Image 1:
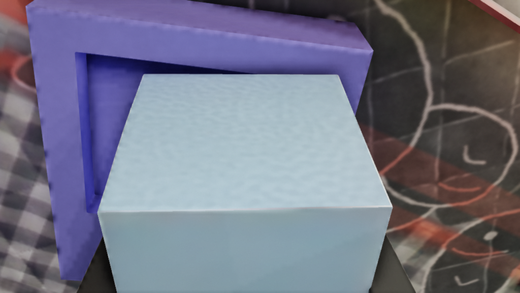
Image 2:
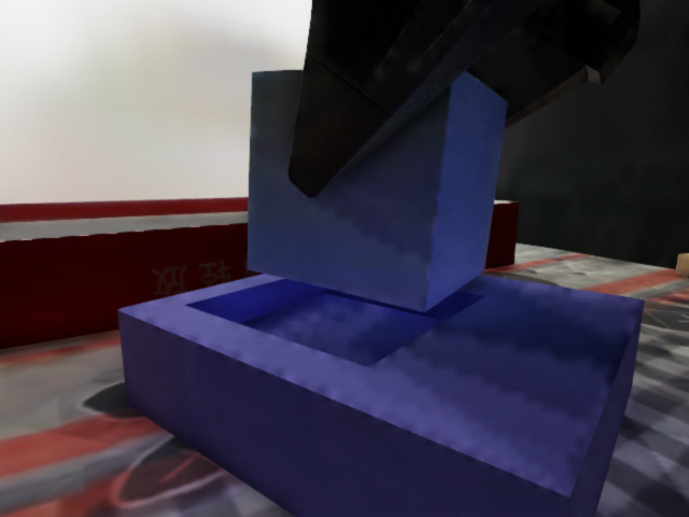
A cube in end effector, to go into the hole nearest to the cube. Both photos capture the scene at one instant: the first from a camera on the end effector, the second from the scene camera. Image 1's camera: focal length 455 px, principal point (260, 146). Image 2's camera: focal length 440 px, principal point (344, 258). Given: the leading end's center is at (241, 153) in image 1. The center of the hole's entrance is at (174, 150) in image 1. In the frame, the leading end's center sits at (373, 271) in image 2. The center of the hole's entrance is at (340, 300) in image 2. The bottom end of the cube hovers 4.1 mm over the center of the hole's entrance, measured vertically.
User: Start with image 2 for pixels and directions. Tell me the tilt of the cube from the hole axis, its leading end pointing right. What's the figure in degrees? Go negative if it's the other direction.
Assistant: -4
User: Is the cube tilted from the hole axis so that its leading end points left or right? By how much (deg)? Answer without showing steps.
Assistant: 4 deg left
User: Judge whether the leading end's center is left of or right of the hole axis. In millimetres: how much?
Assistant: 10.2 mm right
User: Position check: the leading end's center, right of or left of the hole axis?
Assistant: right
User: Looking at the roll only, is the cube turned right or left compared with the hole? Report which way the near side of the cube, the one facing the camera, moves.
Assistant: right
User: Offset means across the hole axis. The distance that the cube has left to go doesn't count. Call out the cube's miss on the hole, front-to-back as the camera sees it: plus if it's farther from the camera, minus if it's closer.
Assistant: +21.0 mm
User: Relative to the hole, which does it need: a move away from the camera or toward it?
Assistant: toward
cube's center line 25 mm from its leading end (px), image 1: (243, 204)
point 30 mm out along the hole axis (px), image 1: (161, 205)
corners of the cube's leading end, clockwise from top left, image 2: (246, 270), (343, 246), (484, 272), (425, 313)
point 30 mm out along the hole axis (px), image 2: (341, 198)
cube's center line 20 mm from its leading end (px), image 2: (378, 212)
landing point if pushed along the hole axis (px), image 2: (373, 282)
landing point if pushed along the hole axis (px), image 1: (241, 147)
